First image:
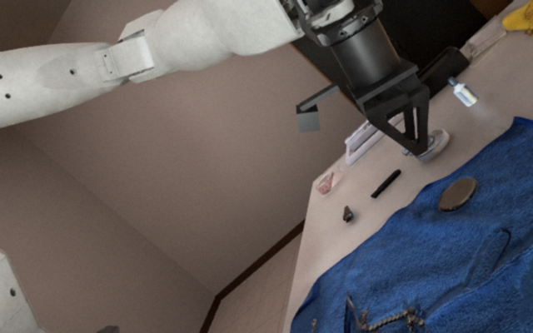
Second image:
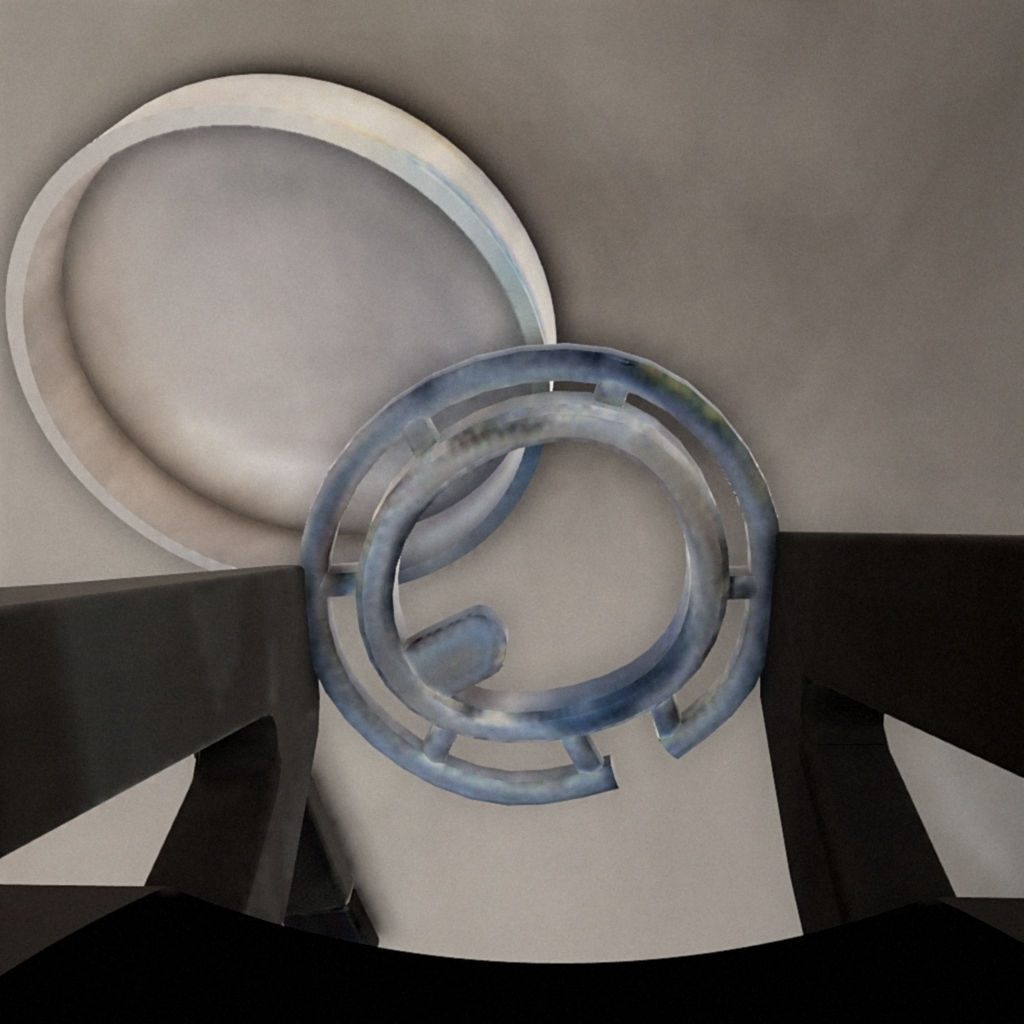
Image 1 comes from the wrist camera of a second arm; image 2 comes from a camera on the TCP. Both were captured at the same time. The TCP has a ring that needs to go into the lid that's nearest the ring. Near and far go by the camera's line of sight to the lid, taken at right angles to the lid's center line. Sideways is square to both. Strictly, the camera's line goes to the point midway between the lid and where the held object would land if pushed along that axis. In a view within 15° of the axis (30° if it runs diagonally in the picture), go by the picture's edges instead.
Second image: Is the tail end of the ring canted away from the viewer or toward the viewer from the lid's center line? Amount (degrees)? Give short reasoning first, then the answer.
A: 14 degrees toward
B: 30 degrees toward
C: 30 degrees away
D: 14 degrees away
If it were straight, the ring would be seen about 40° from end-on
It's seen about 26° from end-on
Its tail end leans 40 - 26 = 14° toward the viewer, so its leading end points away from the viewer
=> A
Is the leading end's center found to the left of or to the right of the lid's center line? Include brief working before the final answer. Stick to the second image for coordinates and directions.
Leading end at (546, 584), lid at (276, 382)
Gap along the axis ≈ 13.1 mm
Pushed straight in, it lands at (561, 491)
Its miss has a component of 305.4 px to the right
Scale that way ≈ 11.46 px/mm
Offset = 305.4 / 11.46 = 26.6 mm
=> Right
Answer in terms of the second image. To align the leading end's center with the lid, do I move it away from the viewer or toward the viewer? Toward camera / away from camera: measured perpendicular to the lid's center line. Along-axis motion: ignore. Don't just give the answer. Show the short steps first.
The second image: leading end at (546, 584), lid at (276, 382)
The first image: leading end at (419, 146), lid at (428, 142)
Let g be the gap along the axis, d the offset away from the second image's camera, and s the offset to the right in the second image
s ≈ 26.6 mm
In the second image it looks 3.6 mm out along the axis: 0.58 g + 0.8 d - 0.18 s = 3.6
In the first image it looks 3.7 mm out along the axis: 0.94 g + 0.12 d - 0.33 s = 3.7
Solving: g = 13.2 mm, d = 0.9 mm
=> Toward
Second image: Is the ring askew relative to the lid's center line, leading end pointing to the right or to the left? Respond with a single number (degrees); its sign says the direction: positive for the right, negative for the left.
0
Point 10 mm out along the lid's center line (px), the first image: (422, 137)
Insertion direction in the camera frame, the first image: [0.74, 0.67, 0.13]
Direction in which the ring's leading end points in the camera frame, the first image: [0.56, 0.78, 0.28]
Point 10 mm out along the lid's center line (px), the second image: (240, 445)
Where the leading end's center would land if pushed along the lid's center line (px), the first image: (426, 154)
